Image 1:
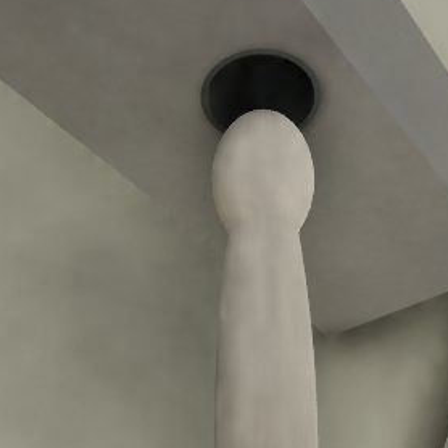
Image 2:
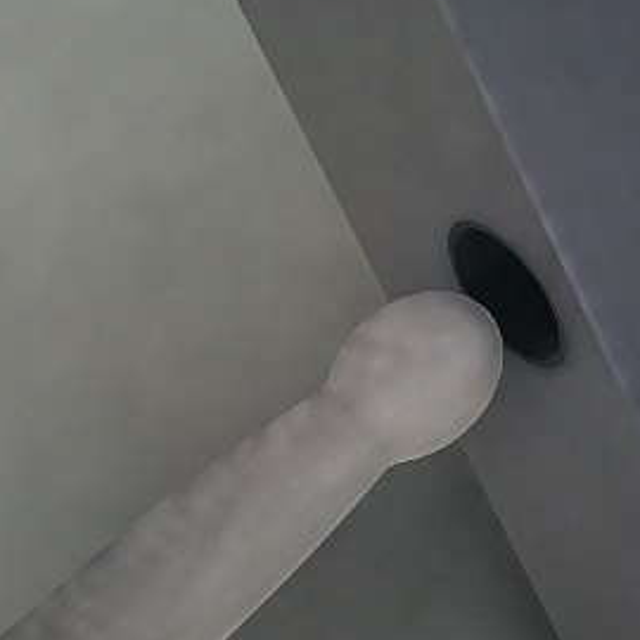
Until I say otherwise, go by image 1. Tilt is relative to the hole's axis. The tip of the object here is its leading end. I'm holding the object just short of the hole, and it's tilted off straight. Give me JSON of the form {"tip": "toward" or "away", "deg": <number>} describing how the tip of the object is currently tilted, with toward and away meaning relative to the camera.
{"tip": "toward", "deg": 11}
